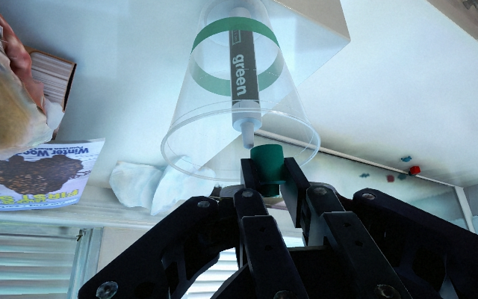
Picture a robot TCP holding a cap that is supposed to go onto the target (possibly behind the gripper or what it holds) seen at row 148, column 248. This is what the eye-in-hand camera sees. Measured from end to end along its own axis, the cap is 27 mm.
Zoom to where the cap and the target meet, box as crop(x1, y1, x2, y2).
crop(210, 130, 310, 230)
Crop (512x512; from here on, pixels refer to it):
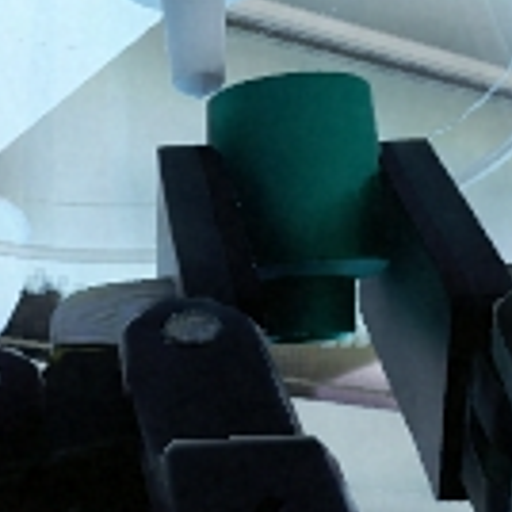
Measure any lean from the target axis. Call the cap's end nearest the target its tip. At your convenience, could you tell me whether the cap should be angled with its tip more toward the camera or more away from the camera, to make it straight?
Away
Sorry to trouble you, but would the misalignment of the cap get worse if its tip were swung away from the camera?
No
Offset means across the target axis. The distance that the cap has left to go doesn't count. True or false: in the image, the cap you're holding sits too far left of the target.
False
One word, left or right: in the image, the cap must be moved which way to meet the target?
left
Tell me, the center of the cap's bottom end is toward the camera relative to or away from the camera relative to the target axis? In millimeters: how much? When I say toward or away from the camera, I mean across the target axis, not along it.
toward, 2 mm
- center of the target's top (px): (199, 94)
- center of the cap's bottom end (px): (287, 91)
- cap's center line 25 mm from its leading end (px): (305, 317)
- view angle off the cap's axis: 74 degrees
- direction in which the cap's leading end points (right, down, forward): [-0.05, -0.96, 0.27]
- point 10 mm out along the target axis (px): (204, 176)
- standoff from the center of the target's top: 1 mm
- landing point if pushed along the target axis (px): (286, 79)
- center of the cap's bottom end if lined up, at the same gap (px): (200, 106)
